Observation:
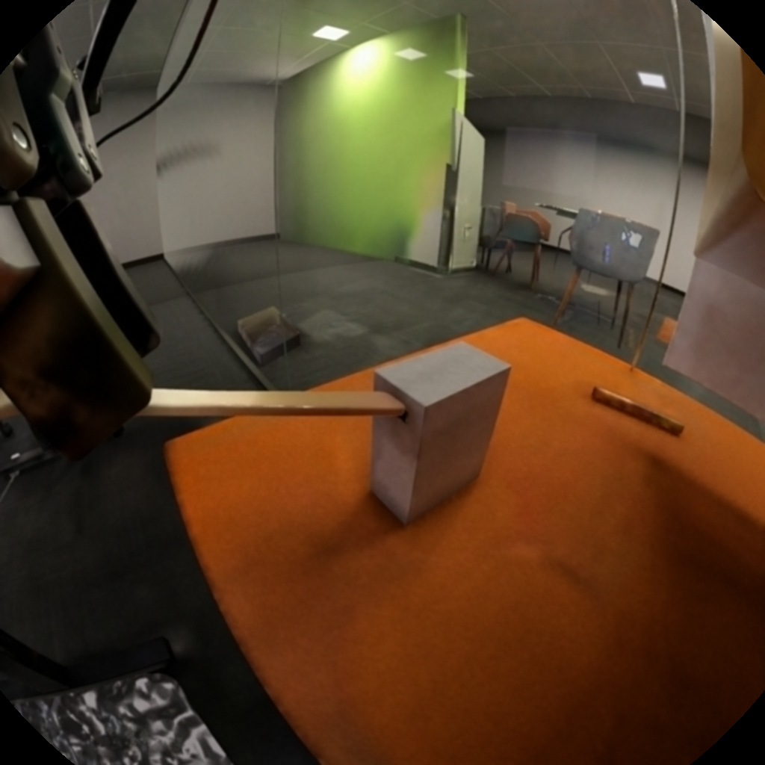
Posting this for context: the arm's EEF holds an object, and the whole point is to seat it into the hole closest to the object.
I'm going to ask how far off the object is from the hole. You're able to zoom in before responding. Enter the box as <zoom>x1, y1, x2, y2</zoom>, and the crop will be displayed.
<zoom>280, 370, 450, 540</zoom>
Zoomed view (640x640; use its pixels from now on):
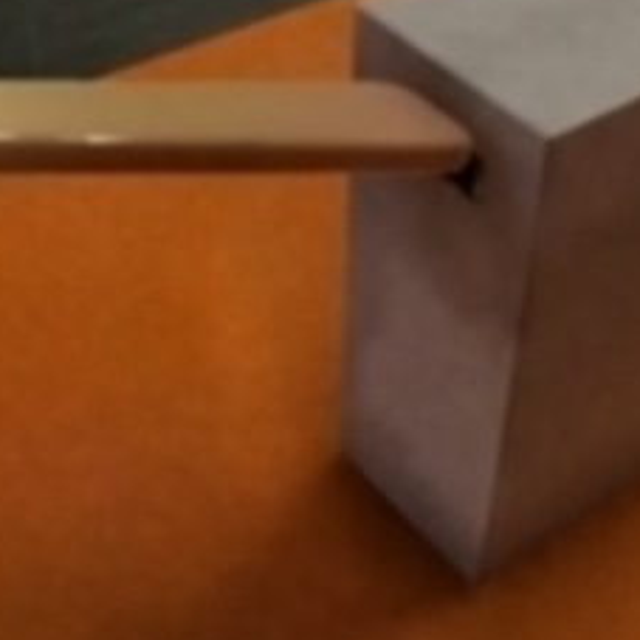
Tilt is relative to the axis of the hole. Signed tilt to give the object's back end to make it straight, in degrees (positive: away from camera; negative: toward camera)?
+16°
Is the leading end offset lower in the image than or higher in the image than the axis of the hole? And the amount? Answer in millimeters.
Higher, 1.2 mm
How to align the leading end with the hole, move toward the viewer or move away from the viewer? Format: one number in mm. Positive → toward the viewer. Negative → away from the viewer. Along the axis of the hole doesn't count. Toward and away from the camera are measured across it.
-5.6
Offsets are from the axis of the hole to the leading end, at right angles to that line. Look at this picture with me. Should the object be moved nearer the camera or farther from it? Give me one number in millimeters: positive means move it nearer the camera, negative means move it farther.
-5.6 mm
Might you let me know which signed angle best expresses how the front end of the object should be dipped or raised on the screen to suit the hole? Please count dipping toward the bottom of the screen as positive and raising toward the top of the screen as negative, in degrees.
-15°
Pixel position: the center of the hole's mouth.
(428, 144)
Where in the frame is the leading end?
(437, 126)
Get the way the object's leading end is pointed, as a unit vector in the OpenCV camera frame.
[0.71, 0.04, 0.70]
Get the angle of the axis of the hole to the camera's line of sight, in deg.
57°
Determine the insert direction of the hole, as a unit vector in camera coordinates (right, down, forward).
[0.79, -0.29, 0.54]
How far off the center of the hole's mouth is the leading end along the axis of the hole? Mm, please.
2.0 mm
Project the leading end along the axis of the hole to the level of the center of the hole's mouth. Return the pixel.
(455, 118)
